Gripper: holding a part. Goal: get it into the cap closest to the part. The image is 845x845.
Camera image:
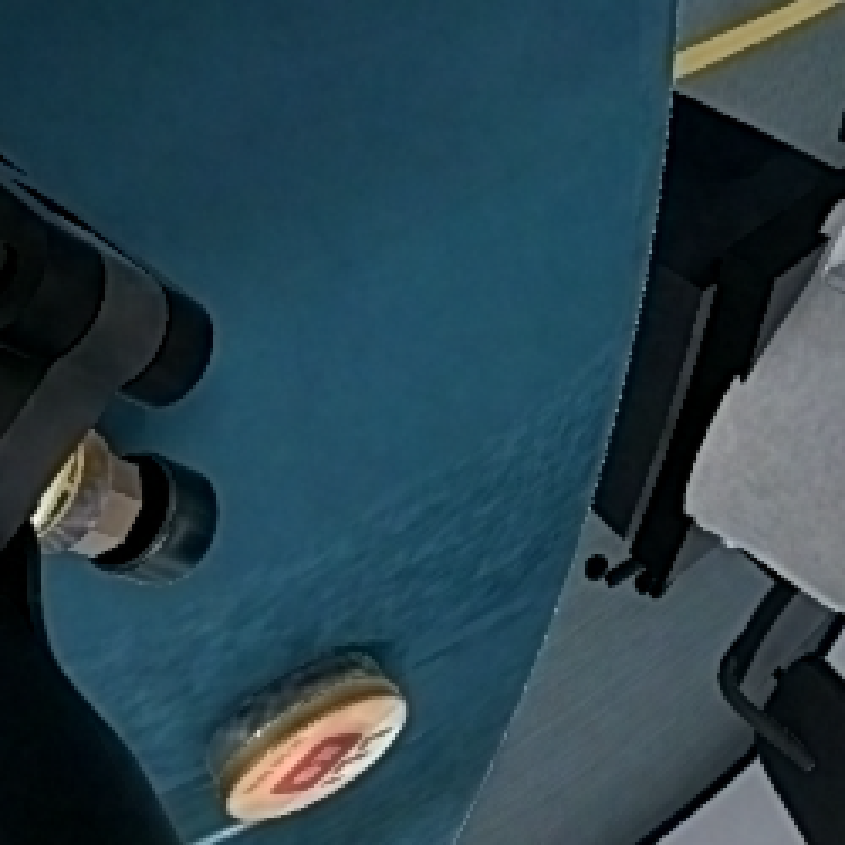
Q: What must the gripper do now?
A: Move the part 2 mm closer to the camera. Then slide it straight in.
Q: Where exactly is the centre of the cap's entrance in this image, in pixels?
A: x=124, y=510
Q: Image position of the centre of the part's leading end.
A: x=103, y=506
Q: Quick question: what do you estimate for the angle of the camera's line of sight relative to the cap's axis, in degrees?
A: 47
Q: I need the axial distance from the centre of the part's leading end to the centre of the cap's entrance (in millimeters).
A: 5
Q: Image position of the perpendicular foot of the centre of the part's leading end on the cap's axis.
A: x=110, y=504
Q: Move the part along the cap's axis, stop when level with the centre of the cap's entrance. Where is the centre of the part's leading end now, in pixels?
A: x=117, y=511
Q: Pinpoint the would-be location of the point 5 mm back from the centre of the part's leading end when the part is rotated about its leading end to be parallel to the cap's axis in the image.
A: x=88, y=500
